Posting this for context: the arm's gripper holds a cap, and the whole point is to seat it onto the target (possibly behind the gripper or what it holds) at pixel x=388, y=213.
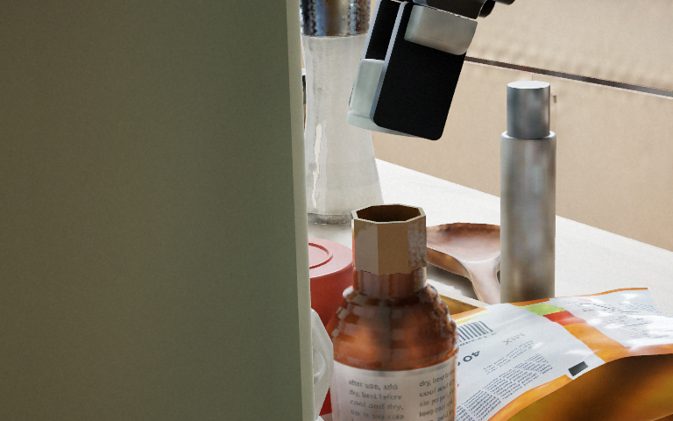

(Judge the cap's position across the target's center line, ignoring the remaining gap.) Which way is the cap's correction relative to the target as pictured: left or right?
Left
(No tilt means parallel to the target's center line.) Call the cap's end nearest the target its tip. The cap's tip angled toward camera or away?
toward
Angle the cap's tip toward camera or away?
away
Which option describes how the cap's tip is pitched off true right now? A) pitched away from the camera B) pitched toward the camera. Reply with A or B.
B
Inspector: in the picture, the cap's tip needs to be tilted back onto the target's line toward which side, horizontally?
Right
